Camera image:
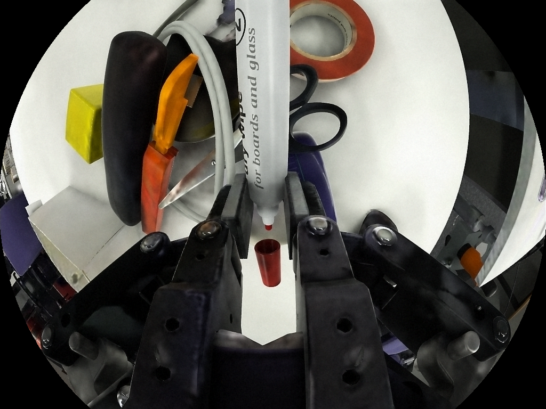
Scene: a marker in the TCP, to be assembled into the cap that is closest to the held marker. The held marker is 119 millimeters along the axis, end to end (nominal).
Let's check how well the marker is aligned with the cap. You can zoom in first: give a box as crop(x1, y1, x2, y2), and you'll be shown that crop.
crop(220, 160, 320, 260)
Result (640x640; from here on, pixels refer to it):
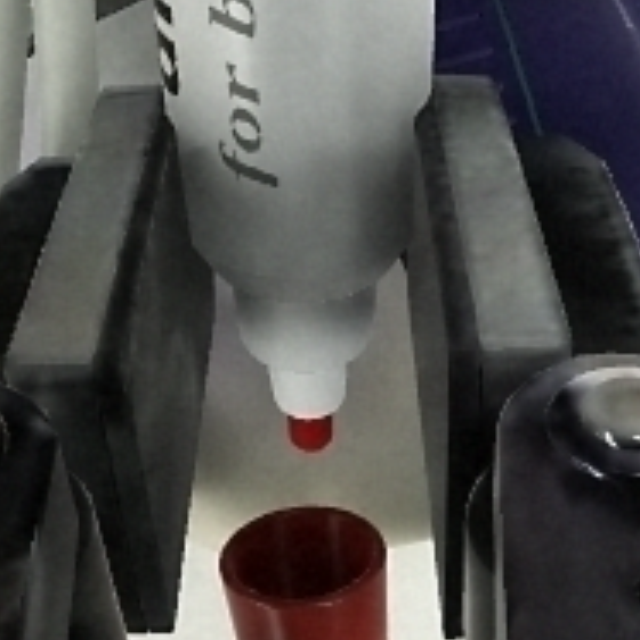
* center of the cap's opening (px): [302, 552]
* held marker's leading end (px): [311, 443]
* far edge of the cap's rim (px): [297, 511]
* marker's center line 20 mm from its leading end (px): [304, 272]
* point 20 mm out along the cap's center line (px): [277, 353]
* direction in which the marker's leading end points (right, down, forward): [0.01, 0.77, 0.64]
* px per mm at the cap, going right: 11.4
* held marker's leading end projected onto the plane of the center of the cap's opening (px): [318, 503]
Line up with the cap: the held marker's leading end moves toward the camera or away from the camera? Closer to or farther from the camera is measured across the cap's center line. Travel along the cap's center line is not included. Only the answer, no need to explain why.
toward
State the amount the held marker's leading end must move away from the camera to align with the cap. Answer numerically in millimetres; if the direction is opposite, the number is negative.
-7.3
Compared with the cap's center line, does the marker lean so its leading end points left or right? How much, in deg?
3° left
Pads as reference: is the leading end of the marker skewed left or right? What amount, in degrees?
2° left
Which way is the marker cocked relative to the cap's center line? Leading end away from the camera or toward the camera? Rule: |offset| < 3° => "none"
away
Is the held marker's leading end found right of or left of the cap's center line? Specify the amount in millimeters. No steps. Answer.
2.0 mm right
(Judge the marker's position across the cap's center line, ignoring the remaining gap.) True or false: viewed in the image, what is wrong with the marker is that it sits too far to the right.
True
